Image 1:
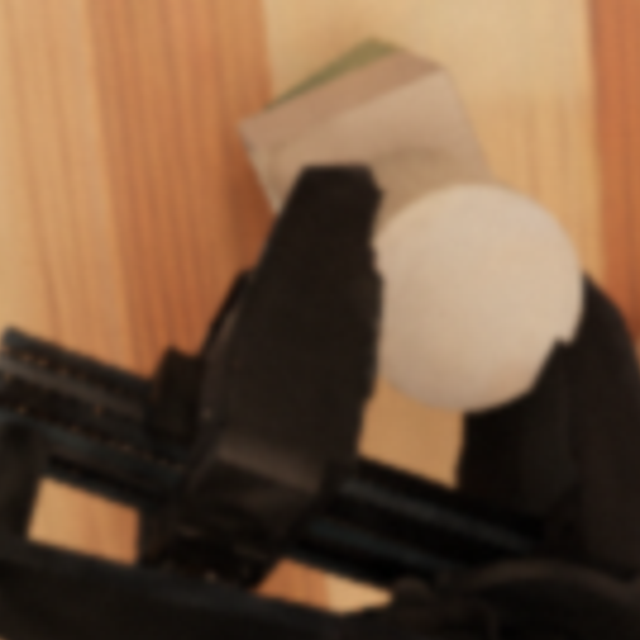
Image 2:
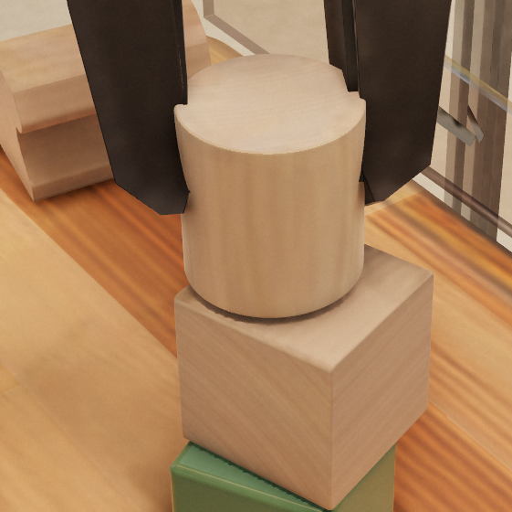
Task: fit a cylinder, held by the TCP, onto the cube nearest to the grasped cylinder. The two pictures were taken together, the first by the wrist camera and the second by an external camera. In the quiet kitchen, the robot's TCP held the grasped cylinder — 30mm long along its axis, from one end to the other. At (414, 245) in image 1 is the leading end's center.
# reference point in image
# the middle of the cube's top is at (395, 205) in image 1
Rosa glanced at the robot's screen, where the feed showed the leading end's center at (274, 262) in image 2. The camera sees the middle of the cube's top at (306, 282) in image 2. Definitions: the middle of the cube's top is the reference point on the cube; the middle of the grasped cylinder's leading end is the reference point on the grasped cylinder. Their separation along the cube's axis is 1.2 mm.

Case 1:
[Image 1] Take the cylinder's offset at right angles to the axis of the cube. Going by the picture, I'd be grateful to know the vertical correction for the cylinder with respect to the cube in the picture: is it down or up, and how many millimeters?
Up, 5.6 mm

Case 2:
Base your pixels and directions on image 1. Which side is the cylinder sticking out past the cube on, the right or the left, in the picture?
right

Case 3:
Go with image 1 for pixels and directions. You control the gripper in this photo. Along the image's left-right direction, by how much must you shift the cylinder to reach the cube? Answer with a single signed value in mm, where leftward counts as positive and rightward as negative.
+2.4 mm
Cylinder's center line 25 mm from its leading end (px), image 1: (460, 290)
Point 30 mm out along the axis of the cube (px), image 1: (447, 254)
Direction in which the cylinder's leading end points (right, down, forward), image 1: [-0.19, -0.26, 0.95]
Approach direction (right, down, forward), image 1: [-0.18, -0.26, 0.95]
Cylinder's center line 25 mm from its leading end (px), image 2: (271, 128)
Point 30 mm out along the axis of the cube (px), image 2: (305, 118)
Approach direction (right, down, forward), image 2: [-0.06, 0.84, 0.55]
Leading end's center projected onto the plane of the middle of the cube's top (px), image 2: (274, 268)
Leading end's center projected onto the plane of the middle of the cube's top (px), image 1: (412, 243)

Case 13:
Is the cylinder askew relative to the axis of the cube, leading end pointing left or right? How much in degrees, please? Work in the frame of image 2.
0°
